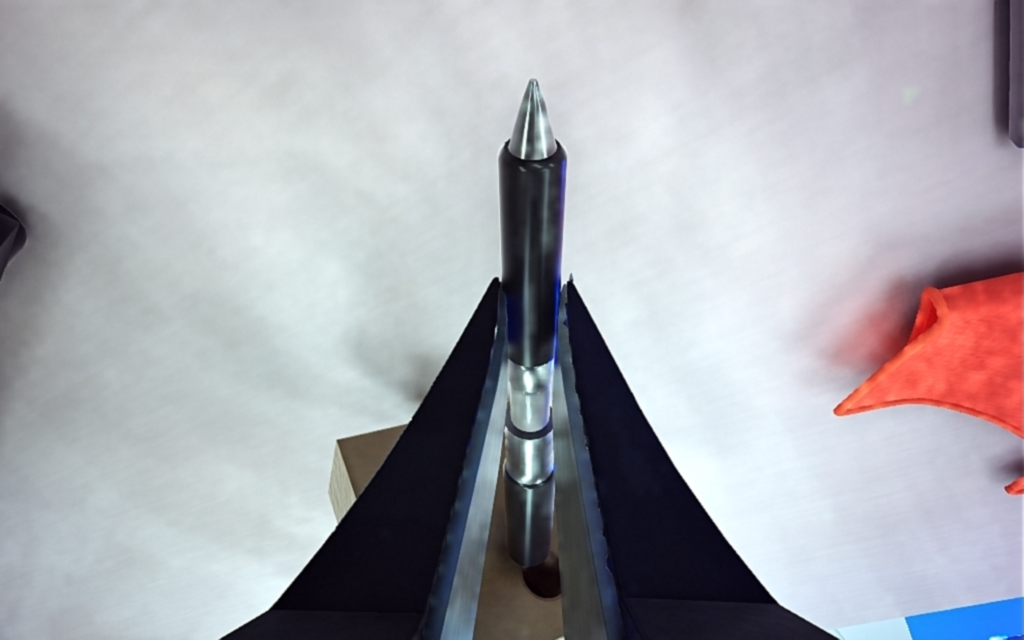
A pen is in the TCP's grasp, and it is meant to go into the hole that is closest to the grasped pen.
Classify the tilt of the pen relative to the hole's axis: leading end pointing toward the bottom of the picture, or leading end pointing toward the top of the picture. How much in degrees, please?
Down, 1°

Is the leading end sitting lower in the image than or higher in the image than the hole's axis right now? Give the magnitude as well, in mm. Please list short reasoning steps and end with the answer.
Leading end at (528, 547), hole at (544, 574)
Gap along the axis ≈ 1.6 mm
Pushed straight in, it lands at (527, 549)
Its miss has a component of 22.5 px toward the top of the picture
Scale that way ≈ 3.63 px/mm
Offset = 22.5 / 3.63 = 6.2 mm
So: Higher, 6.2 mm

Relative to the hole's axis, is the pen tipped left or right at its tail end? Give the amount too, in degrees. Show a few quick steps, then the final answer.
Leading end at (528, 547)
50 mm back along its center line: (529, 438)
If it were straight, that would be at (595, 445)
The difference has a component of 62.9 px left
At about 4.46 px/mm, that's 62.9 / 4.46 = 14.1 mm
Its tail end leans asin(14.1 / 50) = 16° that way, so its leading end points right
So: Left, 16°

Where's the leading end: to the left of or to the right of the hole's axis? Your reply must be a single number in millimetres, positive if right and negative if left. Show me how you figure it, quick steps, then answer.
Leading end at (528, 547), hole at (544, 574)
Gap along the axis ≈ 1.6 mm
Pushed straight in, it lands at (527, 549)
Its miss has a component of 17.4 px left
Scale that way ≈ 3.61 px/mm
Offset = 17.4 / 3.61 = 4.8 mm
So: -4.8
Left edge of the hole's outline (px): (522, 571)
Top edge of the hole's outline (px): (544, 551)
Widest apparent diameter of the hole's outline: 49 px
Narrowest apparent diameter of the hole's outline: 42 px
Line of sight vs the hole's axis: 30°
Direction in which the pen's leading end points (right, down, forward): [0.01, 0.71, 0.71]
